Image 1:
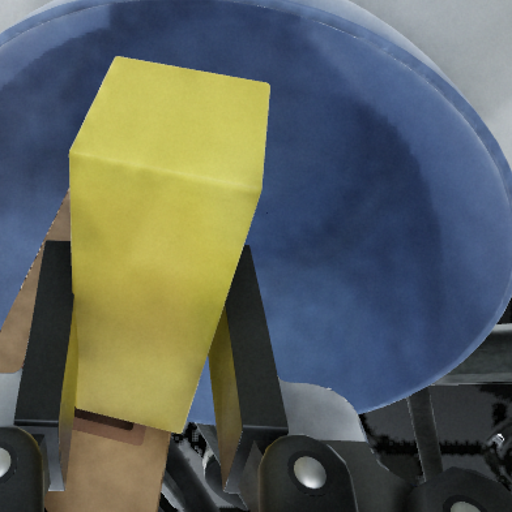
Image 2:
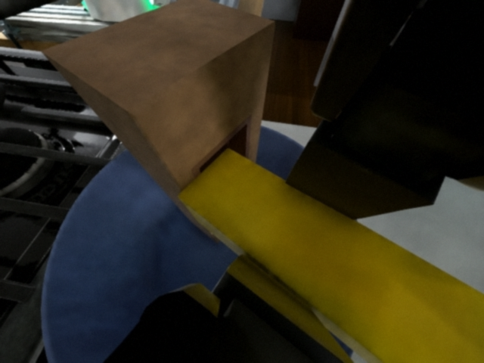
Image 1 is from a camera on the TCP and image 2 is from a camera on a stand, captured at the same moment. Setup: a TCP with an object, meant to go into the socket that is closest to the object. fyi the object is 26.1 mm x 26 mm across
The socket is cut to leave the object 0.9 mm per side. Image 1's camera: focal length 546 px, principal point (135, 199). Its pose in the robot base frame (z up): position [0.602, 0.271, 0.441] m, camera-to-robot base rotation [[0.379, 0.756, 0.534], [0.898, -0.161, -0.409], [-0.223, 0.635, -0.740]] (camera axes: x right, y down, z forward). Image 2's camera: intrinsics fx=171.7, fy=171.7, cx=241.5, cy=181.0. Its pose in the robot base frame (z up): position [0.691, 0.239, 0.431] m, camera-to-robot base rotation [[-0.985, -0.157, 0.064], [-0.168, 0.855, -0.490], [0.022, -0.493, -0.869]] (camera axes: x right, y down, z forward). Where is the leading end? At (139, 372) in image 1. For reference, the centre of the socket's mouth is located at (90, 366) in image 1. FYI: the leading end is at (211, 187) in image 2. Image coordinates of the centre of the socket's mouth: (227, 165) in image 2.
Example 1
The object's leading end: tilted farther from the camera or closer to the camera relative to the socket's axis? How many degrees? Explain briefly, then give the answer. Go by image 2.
If it were straight, the object would be seen about 66° from end-on
It's seen about 63° from end-on
Its rear end leans 66 - 63 = 3° closer to the camera, so its leading end points farther from the camera
Answer: farther, 3°
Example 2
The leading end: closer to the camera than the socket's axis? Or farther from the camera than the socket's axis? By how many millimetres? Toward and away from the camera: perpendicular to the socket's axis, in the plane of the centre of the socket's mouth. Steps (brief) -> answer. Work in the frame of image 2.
Image 2: leading end at (211, 187), socket at (227, 165)
Image 1: leading end at (139, 372), socket at (90, 366)
Let g be the gap along the axis, d the offset away from image 2's camera, and s the offset downward in image 2
s ≈ 11.8 mm
In image 2 it looks -0.6 mm out along the axis: 0.92 g + 0.4 d - 0.03 s = -0.6
In image 1 it looks -1.1 mm out along the axis: 0.52 g + 0.85 d + 0.12 s = -1.1
Solving: g = 1.4 mm, d = -3.8 mm
Answer: closer, 3.8 mm
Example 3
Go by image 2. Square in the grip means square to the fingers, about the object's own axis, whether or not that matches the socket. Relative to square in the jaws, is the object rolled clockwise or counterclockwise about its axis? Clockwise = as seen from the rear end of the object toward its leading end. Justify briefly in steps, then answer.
Across its leading end, its midline runs from (188, 210) to (230, 166)
Square in the fingers, that would run from (191, 212) to (229, 163)
So it's rolled about 12° clockwise
Answer: clockwise
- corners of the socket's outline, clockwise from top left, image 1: (56, 311), (154, 333), (132, 431), (18, 403)
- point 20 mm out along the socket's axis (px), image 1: (93, 319)
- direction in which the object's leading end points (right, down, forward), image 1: [-0.07, 0.70, 0.71]
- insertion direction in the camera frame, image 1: [-0.08, 0.74, 0.66]
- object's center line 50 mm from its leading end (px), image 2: (325, 268)
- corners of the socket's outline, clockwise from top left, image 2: (198, 168), (247, 123), (245, 162), (210, 200)
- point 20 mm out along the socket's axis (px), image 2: (264, 189)
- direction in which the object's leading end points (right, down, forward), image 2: [-0.79, -0.50, 0.34]
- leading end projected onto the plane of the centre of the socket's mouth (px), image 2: (208, 185)
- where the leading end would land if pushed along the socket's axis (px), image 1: (138, 375)
